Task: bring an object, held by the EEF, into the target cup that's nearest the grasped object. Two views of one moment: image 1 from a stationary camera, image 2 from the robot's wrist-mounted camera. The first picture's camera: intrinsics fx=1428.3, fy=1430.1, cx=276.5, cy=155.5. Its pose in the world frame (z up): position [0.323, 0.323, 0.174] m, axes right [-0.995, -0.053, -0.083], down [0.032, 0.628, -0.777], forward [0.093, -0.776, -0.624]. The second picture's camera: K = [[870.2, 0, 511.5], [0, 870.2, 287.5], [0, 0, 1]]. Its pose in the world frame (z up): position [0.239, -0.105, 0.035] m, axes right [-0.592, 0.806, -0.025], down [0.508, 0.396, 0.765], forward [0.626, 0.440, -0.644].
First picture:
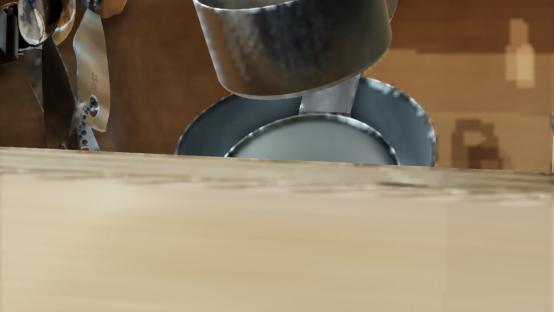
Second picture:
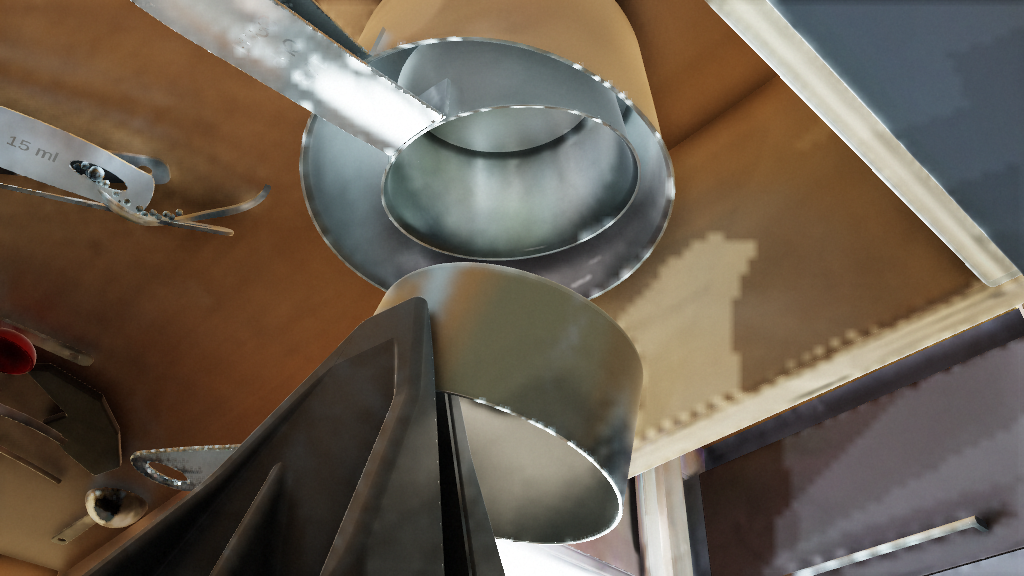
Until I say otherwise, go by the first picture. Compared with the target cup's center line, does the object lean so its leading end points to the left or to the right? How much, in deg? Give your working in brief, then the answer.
Leading end at [304, 60]
10 mm back along its center line: [296, 29]
If it were straight, that would be at [301, 32]
The difference has a component of 4.8 px to the left
At about 3.42 px/mm, that's 4.8 / 3.42 = 1.4 mm
Its tail end leans asin(1.4 / 10) = 8° that way, so its leading end points to the right
=> Right, 8 degrees
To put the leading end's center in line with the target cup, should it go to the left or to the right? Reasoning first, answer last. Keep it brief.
Leading end at [304, 60], target cup at [308, 152]
Gap along the axis ≈ 40.0 mm
Pushed straight in, it lands at [313, 164]
Its miss has a component of 4.2 px to the right
Scale that way ≈ 3.17 px/mm
Offset = 4.2 / 3.17 = 1.3 mm
=> Left
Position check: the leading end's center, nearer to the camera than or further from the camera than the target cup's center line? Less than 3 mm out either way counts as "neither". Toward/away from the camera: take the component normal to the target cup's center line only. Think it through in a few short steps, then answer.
The first picture: leading end at [304, 60], target cup at [308, 152]
The second picture: leading end at [510, 344], target cup at [488, 196]
Let g be the gap along the axis, d the offset away from the first picture's camera, and s the offset to the right in the first picture
s ≈ 1.3 mm
In the first picture it looks 27.5 mm out along the axis: 0.78 g + 0.62 d = 27.5
In the second picture it looks 6.0 mm across the axis (right is positive): -0.89 d + 0.46 s = 6.0
Solving: g = 40.1 mm, d = -6.1 mm
=> Nearer
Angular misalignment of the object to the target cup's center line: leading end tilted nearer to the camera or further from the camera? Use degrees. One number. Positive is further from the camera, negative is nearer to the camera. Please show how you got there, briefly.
If it were straight, the object would be seen about 55° from end-on
It's seen about 66° from end-on
Its tail end leans 66 - 55 = 11° further from the camera, so its leading end points nearer to the camera
=> -11
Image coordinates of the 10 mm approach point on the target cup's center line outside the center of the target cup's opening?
[306, 128]
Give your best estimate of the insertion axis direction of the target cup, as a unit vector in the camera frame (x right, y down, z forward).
[0.08, 0.78, 0.62]
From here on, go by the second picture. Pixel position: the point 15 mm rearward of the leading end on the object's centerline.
[490, 407]
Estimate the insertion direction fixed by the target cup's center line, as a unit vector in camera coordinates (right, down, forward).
[0.02, -0.77, 0.64]
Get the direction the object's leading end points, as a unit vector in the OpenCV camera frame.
[0.25, -0.76, 0.60]
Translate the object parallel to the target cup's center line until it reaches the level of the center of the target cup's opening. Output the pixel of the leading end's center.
[514, 203]
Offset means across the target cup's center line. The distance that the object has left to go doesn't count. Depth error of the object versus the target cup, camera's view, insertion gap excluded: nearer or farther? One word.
farther
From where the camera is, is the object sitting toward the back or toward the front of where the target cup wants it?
back
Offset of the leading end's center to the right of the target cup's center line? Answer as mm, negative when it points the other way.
6.0
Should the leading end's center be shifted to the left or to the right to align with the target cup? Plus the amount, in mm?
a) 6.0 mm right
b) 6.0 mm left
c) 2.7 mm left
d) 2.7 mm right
b
